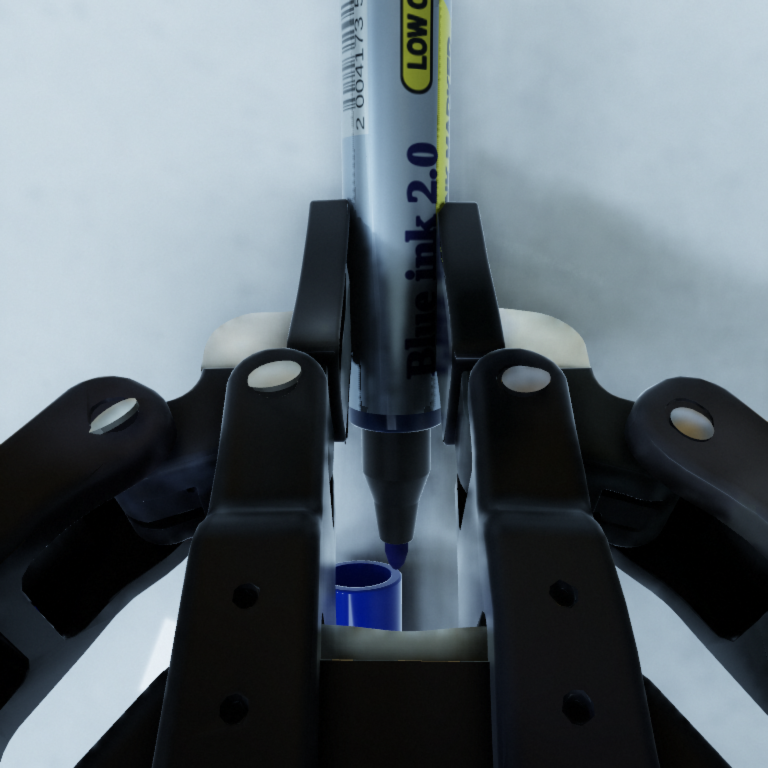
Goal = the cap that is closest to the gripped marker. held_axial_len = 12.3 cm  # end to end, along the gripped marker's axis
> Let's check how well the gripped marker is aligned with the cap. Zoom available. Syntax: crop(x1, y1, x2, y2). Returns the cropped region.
crop(290, 390, 550, 650)
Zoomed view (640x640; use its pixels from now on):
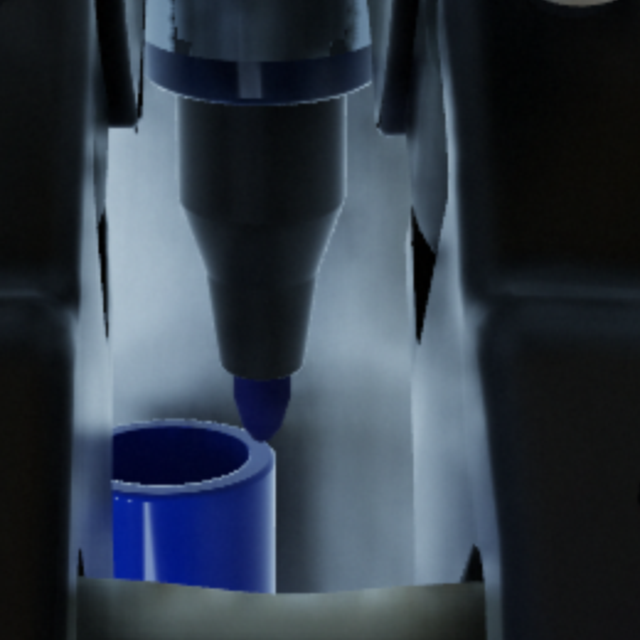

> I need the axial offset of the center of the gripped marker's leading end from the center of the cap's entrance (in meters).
0.002 m

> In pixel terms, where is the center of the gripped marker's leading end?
(262, 440)

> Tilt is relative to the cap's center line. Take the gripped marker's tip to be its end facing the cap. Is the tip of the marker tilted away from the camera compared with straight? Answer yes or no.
yes

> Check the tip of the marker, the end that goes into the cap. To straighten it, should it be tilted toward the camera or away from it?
Toward the camera

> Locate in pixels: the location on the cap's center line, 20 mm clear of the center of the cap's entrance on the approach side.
(163, 214)

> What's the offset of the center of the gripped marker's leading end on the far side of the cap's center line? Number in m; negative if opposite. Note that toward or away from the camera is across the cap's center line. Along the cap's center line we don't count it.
-0.004

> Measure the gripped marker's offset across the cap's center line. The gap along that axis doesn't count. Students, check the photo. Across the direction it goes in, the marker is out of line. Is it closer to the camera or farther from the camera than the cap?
Closer

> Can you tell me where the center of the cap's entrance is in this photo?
(167, 454)

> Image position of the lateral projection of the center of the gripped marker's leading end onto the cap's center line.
(167, 427)

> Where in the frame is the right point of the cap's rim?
(250, 453)

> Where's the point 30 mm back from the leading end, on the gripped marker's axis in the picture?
(261, 81)
